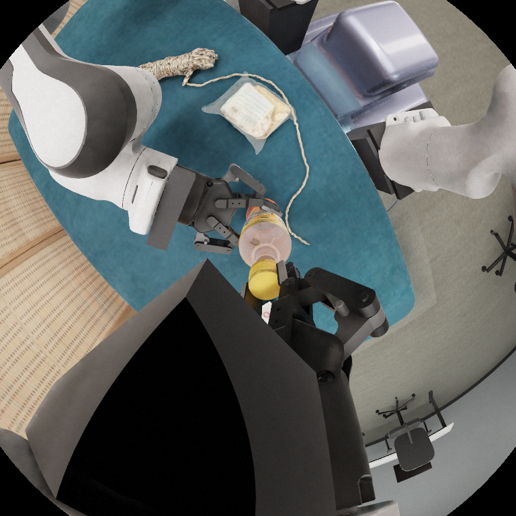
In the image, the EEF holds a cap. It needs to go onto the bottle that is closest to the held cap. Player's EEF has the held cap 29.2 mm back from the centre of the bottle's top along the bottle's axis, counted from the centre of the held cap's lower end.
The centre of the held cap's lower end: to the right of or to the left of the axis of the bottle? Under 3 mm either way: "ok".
ok

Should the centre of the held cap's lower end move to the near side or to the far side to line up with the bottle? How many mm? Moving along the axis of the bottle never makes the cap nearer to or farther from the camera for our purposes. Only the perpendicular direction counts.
Far side, 6 mm

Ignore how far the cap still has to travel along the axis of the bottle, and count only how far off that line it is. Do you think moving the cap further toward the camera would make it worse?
Yes

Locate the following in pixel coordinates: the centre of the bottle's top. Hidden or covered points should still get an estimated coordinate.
(266, 265)

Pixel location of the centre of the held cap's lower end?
(266, 274)

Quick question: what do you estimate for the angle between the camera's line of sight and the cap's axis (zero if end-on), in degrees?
28.6 degrees

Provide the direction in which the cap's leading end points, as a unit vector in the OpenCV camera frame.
[0.03, -0.41, 0.91]

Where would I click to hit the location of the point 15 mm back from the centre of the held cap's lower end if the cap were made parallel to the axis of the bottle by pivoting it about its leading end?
(266, 283)

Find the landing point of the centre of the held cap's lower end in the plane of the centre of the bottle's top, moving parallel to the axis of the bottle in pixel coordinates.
(265, 260)
